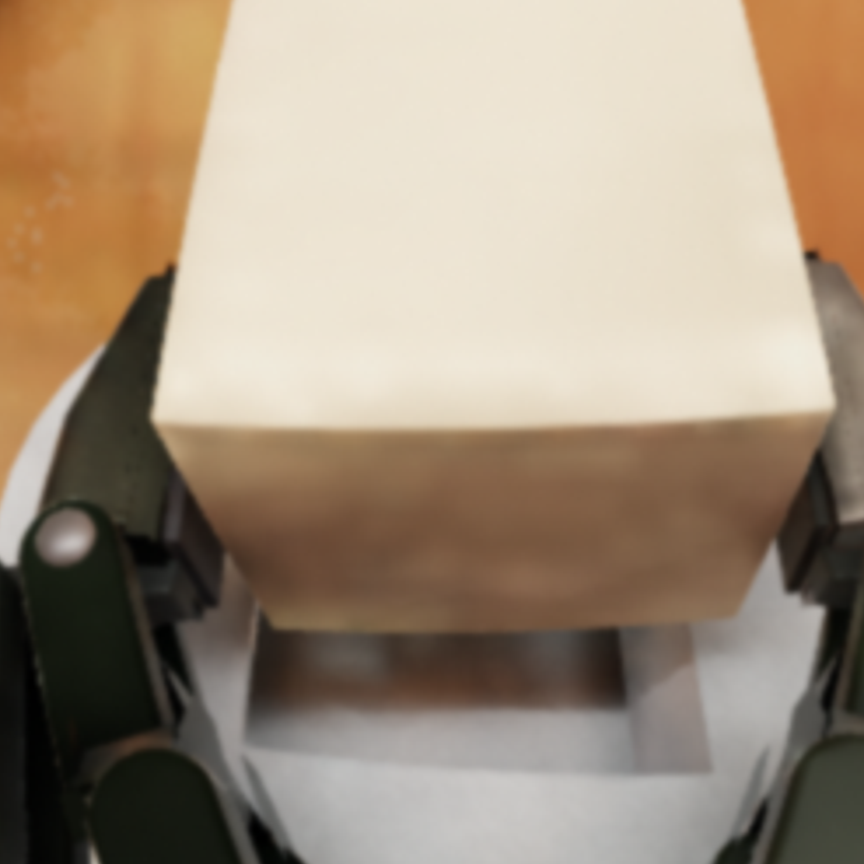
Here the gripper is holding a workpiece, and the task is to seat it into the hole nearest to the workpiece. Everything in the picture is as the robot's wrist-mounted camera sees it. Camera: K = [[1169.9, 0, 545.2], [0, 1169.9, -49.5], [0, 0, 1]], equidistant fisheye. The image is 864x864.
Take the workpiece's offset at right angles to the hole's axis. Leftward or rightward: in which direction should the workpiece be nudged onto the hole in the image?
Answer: Rightward
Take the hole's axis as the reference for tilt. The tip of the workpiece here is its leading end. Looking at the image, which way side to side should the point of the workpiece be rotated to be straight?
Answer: Left
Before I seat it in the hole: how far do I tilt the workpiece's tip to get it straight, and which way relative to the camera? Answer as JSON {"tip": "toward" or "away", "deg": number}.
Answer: {"tip": "toward", "deg": 16}
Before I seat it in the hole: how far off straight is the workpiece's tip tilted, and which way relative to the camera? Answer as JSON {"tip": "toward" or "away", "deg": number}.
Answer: {"tip": "away", "deg": 16}
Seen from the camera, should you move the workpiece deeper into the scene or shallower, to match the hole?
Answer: Shallower
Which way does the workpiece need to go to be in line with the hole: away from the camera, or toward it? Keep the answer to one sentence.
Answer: It needs to go toward the camera.
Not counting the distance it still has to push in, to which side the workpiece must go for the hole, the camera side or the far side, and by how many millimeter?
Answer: To the camera side, 12.3 mm.
